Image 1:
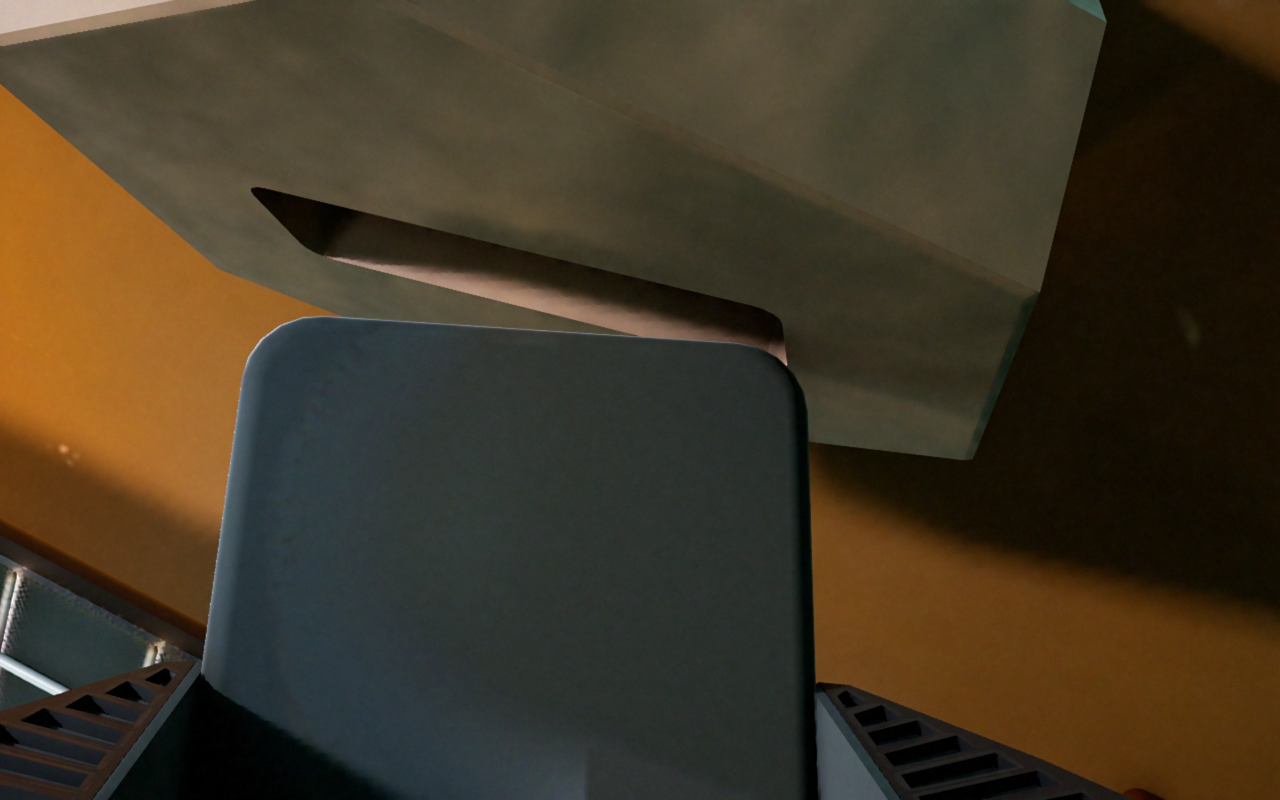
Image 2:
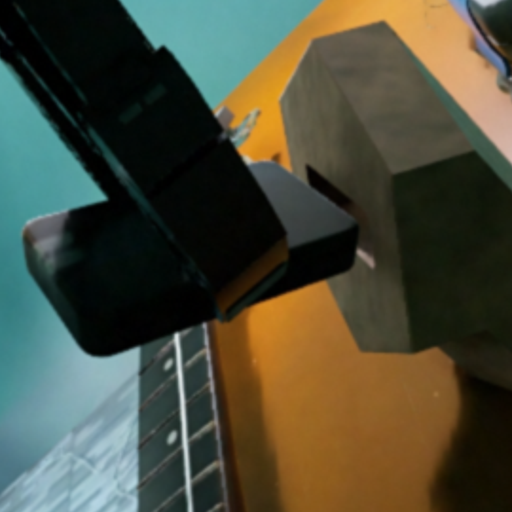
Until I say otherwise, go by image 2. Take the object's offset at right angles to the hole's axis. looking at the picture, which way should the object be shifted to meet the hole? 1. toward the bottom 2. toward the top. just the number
1
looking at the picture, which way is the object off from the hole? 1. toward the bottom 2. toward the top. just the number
2
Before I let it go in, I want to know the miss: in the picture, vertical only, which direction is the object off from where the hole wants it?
Up
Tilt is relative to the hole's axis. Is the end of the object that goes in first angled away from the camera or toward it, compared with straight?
away
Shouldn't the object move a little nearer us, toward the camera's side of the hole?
No
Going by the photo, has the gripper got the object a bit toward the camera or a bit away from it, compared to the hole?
A bit toward the camera, 8.4 mm.
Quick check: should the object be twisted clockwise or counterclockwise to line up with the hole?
counterclockwise
